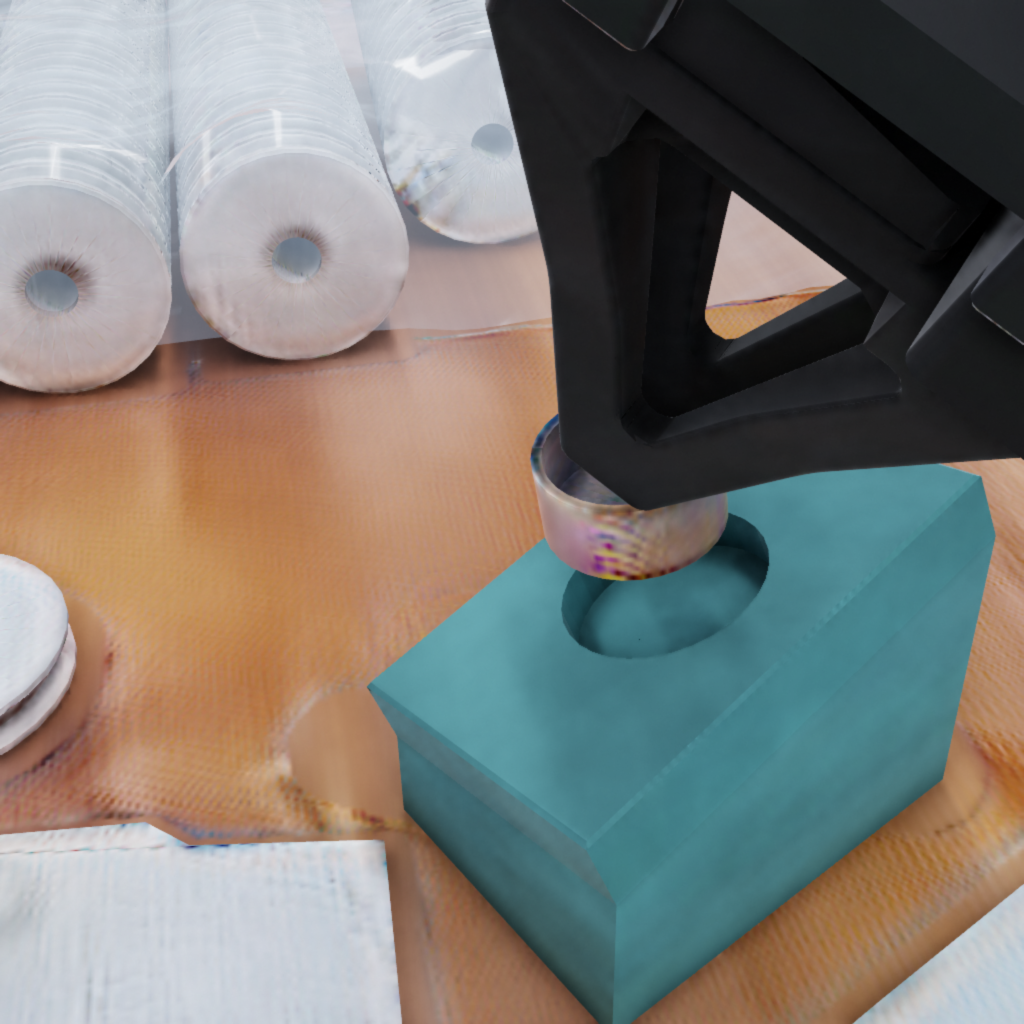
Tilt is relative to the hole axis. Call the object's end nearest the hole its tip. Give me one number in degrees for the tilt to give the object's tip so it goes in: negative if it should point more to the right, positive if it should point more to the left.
-11°

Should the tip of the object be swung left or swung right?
It should be swung right.

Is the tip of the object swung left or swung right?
It's swung left.

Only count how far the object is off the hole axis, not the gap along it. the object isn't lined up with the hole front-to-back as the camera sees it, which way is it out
back, away from the camera

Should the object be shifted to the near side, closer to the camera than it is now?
Yes

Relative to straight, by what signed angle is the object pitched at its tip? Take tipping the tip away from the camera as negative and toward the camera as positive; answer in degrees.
-8°

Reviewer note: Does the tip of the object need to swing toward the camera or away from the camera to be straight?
The tip needs to swing 8° toward the camera.

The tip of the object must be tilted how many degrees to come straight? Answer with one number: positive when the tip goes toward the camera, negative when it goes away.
+8°
